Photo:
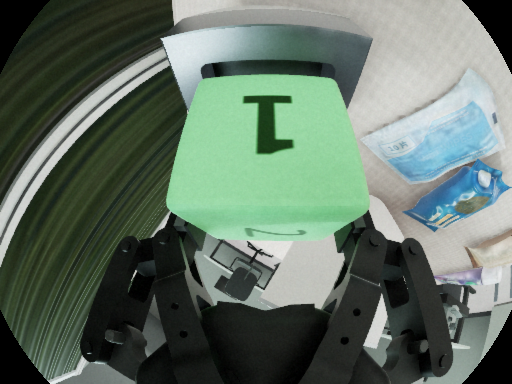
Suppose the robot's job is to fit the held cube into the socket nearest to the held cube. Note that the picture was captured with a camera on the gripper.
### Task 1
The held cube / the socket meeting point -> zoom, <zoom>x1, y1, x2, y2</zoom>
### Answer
<zoom>90, 50, 390, 350</zoom>
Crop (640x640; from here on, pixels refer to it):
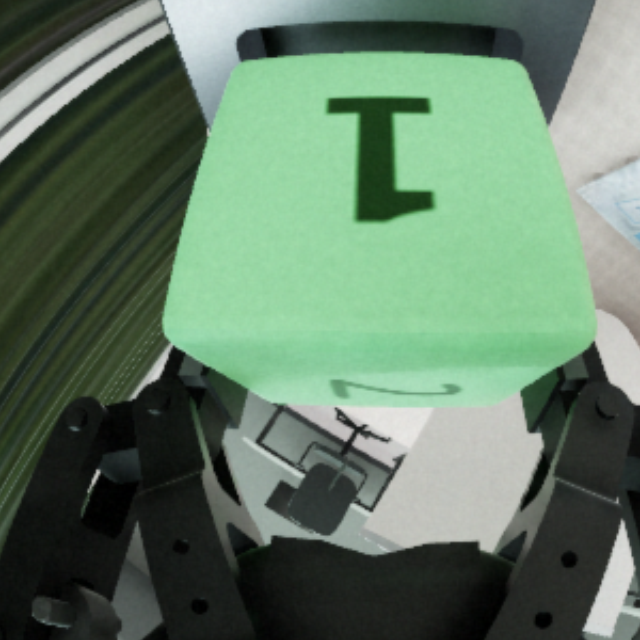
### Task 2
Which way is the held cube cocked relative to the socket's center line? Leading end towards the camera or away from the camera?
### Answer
towards
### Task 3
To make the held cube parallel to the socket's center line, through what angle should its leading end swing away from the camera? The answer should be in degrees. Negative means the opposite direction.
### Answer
2
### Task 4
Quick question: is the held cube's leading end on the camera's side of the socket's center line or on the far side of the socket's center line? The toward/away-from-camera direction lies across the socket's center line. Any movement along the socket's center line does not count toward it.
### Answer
far side
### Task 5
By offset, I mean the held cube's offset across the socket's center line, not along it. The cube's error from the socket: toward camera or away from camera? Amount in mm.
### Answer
Away from camera, 3.1 mm.
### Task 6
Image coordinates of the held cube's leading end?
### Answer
[383, 146]
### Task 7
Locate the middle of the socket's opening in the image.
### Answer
[383, 127]
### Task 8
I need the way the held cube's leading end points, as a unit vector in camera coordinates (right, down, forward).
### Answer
[0.03, -0.93, 0.37]
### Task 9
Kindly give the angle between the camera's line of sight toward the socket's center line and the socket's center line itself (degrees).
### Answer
42
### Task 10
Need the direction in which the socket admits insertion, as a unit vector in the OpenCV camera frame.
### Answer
[0.01, -0.91, 0.41]
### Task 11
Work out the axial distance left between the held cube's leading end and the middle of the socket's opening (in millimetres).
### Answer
5.1
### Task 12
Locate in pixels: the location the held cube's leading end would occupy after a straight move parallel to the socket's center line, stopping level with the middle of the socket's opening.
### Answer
[382, 135]
